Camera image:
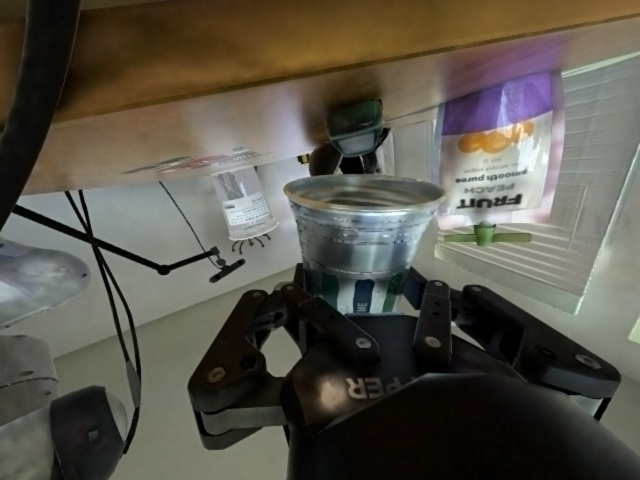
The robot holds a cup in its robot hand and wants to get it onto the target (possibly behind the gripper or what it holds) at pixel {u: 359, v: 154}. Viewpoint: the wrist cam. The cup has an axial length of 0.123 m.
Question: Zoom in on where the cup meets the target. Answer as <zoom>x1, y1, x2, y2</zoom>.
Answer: <zoom>180, 80, 460, 360</zoom>
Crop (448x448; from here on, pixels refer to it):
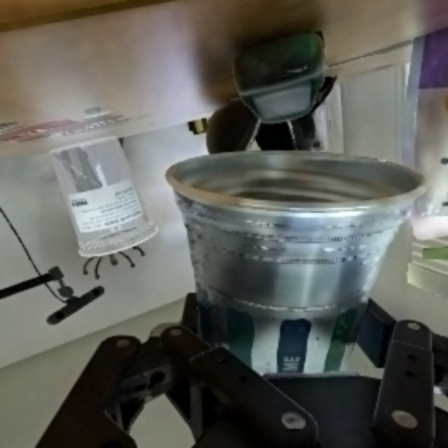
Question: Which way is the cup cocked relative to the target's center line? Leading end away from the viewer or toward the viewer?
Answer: toward
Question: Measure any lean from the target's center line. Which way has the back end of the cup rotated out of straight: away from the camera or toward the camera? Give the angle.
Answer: Away from the camera, 2°
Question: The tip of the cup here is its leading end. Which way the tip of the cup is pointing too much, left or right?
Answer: It points too much to the right.
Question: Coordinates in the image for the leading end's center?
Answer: (288, 167)
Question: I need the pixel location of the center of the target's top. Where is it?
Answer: (286, 119)
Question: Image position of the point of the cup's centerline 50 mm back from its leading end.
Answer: (278, 276)
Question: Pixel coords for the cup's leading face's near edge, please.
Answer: (290, 203)
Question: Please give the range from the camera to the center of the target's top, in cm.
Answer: 12.7 cm
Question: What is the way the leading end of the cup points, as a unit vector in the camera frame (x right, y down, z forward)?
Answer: [0.00, -0.89, -0.45]
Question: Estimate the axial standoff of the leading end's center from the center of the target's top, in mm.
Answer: 17.3 mm
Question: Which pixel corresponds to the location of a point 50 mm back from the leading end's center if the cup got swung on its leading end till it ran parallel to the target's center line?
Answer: (303, 277)
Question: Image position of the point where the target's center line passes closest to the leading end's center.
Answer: (292, 167)
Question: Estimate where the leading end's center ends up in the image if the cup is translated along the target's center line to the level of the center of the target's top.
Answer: (281, 120)
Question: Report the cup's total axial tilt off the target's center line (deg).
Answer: 13°
